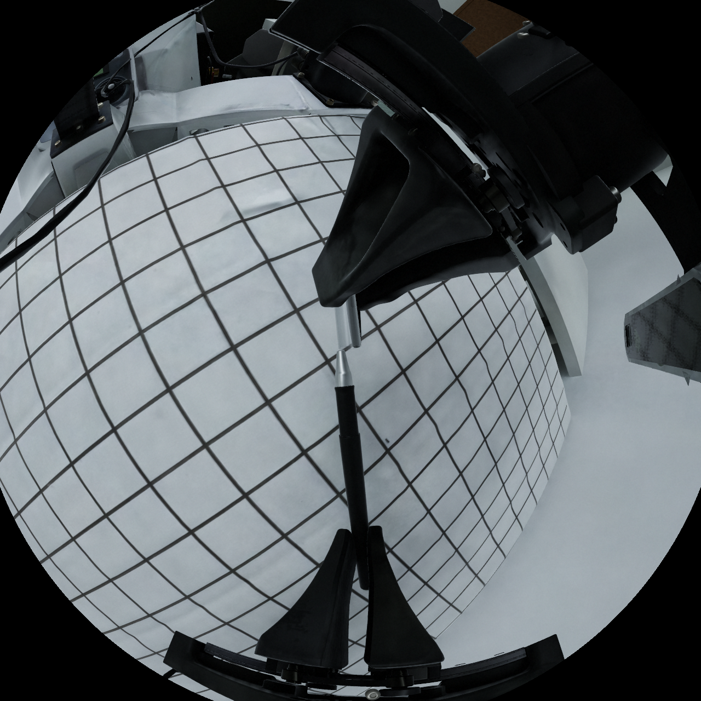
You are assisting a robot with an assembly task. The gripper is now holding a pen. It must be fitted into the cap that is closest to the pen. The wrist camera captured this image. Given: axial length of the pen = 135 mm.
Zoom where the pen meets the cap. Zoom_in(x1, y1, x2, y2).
zoom_in(290, 340, 390, 440)
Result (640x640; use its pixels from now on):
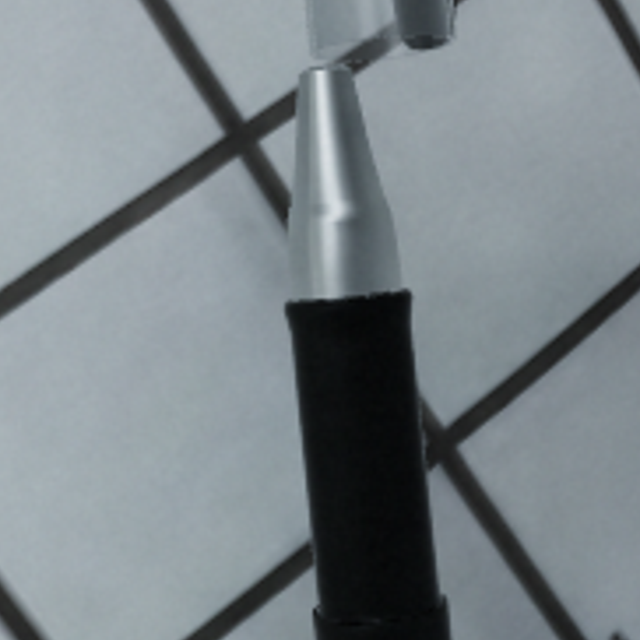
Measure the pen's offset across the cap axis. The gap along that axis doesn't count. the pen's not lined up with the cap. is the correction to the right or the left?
to the right
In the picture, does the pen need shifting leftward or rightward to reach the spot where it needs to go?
It needs shifting rightward.
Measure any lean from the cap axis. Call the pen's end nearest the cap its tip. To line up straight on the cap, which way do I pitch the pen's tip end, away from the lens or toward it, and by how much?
Away from the lens, 4°
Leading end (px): [324, 66]
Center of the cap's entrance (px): [383, 48]
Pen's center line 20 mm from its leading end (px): [354, 364]
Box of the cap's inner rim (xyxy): [314, 35, 452, 60]
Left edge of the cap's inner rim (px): [314, 56]
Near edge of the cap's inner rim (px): [383, 37]
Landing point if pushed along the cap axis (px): [323, 60]
